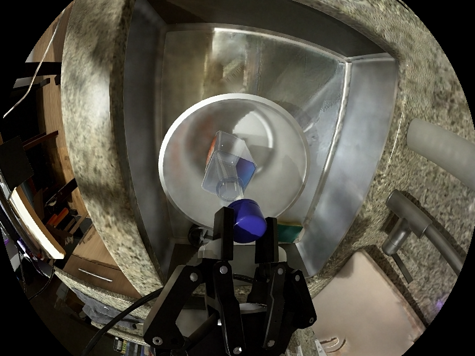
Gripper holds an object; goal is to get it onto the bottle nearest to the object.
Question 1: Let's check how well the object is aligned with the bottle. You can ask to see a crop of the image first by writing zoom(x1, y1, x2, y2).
zoom(190, 150, 290, 250)
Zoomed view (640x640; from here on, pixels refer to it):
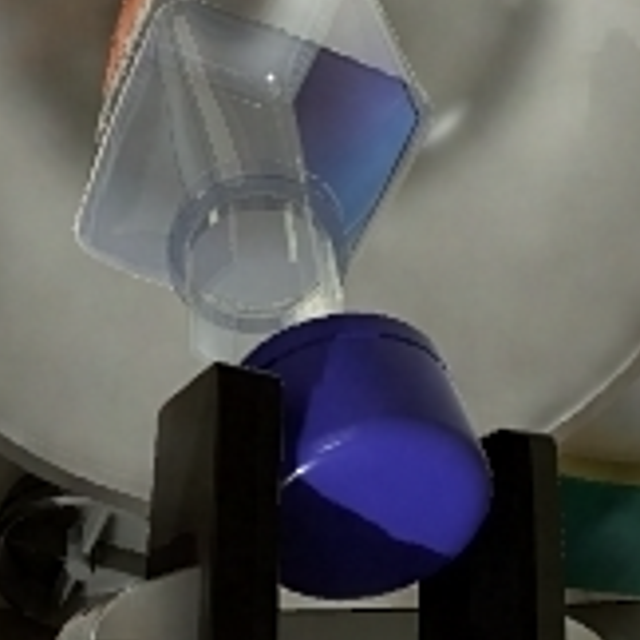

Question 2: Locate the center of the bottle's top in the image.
(265,324)

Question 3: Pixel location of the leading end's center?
(334,408)

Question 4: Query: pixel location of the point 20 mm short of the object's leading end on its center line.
(371,518)

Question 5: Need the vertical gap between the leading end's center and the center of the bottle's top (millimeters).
30 mm

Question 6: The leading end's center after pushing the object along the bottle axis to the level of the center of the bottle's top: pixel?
(313,284)

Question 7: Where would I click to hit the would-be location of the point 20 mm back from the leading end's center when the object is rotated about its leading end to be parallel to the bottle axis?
(353,516)

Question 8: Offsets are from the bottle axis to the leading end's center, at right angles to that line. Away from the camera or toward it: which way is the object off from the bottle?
toward

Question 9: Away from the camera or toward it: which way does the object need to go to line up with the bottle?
away

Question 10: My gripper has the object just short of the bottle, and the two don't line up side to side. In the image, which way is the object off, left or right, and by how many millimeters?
Right, 8 mm

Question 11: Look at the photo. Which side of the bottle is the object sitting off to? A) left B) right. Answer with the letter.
B

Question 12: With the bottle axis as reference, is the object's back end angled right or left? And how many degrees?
right, 6°

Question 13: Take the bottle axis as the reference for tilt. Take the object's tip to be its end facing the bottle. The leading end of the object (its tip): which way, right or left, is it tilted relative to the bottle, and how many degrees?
Left, 6°

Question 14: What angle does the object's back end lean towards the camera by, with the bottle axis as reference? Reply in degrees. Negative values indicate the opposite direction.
-3
